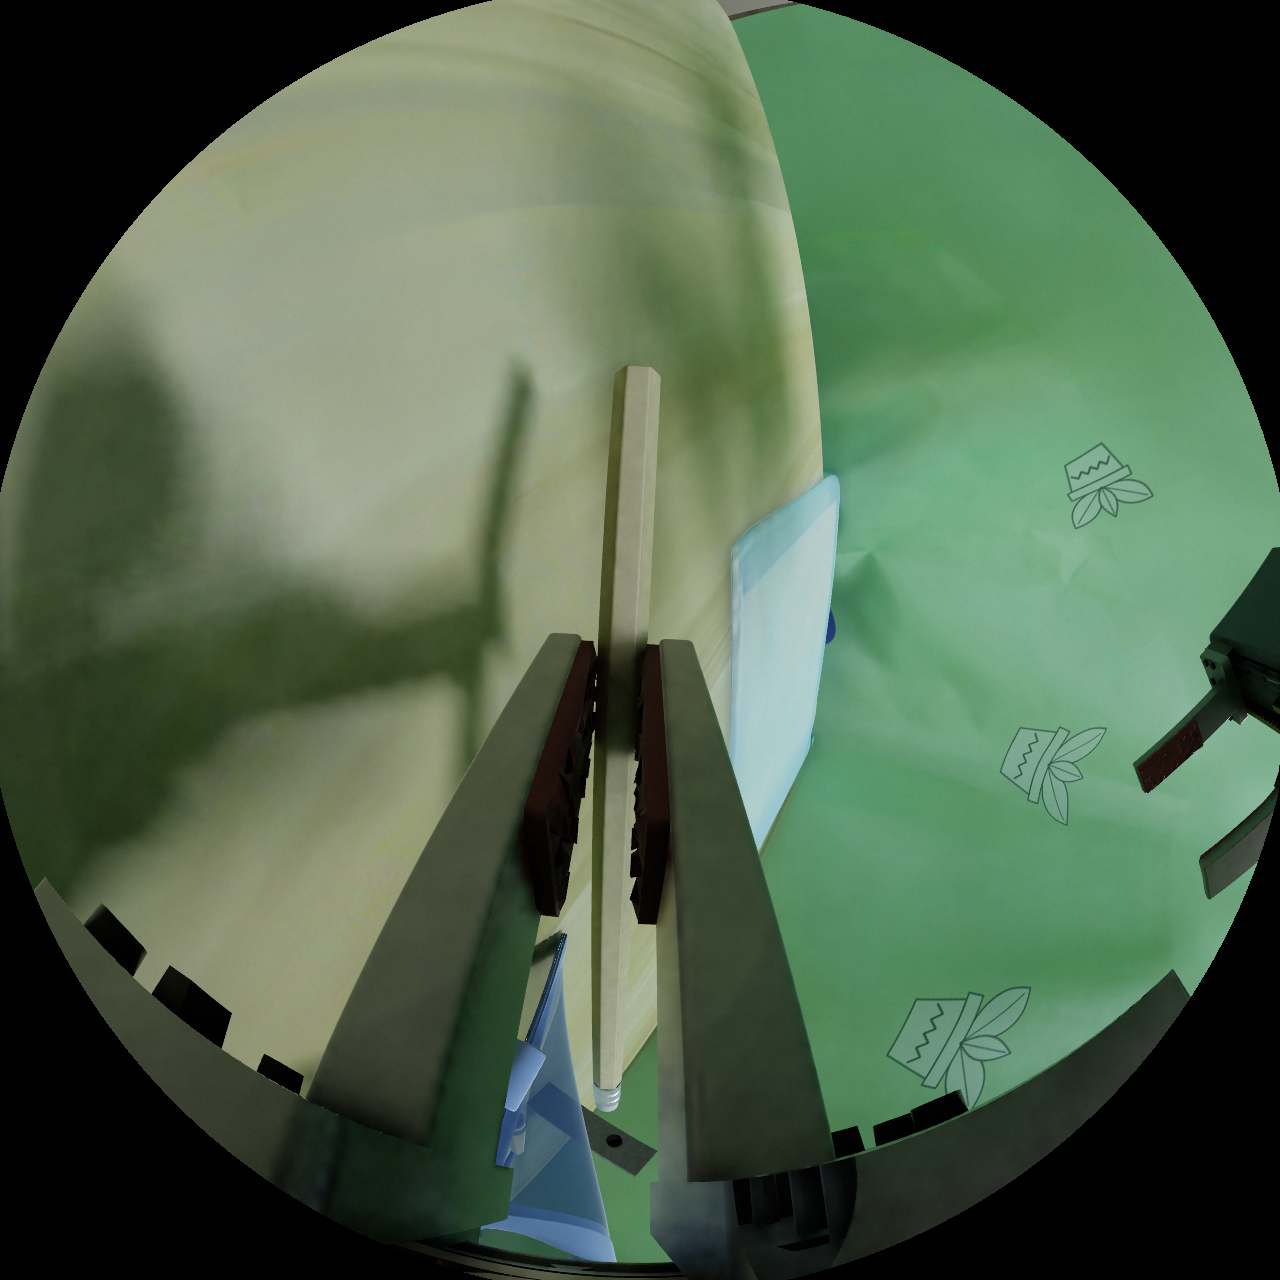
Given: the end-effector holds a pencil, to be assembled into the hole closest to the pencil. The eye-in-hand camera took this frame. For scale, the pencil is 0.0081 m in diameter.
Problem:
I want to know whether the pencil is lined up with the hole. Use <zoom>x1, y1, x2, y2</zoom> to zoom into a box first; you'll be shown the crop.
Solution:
<zoom>570, 1050, 680, 1160</zoom>
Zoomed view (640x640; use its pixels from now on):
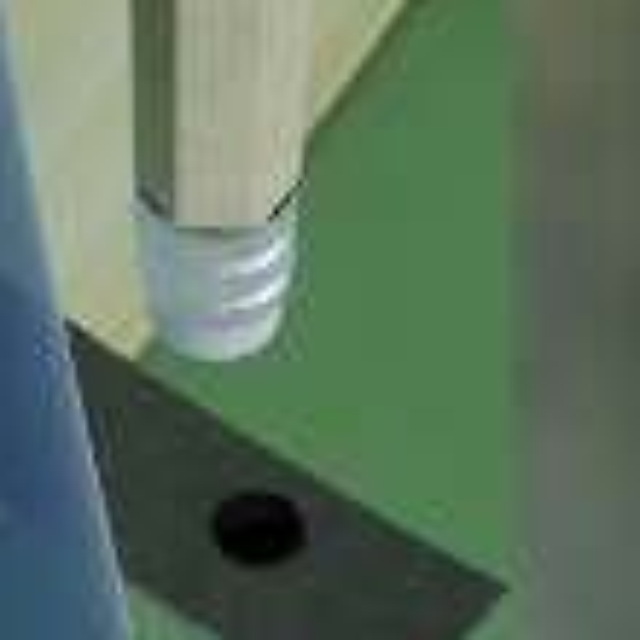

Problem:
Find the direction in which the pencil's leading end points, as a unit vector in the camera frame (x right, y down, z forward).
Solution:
[-0.05, 0.99, 0.09]

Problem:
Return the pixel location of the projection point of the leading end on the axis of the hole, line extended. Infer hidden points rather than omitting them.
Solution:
(220, 304)

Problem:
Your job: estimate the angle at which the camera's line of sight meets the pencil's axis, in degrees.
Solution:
26

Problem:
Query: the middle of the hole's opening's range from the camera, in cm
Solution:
30.4 cm

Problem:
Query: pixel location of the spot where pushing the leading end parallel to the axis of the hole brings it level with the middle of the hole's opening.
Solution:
(253, 533)

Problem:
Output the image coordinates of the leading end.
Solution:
(213, 314)

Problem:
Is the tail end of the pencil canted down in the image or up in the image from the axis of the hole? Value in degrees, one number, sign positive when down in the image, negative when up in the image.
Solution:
-16

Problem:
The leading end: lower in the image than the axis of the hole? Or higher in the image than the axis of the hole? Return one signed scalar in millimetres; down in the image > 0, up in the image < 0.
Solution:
0.6

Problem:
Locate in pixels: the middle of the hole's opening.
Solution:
(257, 528)

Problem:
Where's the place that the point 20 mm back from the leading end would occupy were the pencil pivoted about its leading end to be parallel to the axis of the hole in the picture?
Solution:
(202, 249)

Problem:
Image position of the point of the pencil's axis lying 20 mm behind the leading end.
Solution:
(216, 157)

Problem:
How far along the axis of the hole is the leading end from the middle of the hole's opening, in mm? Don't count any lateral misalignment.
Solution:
Hard to tell from nearly end-on: roughly 118 to 150 mm. A look from the side would help.
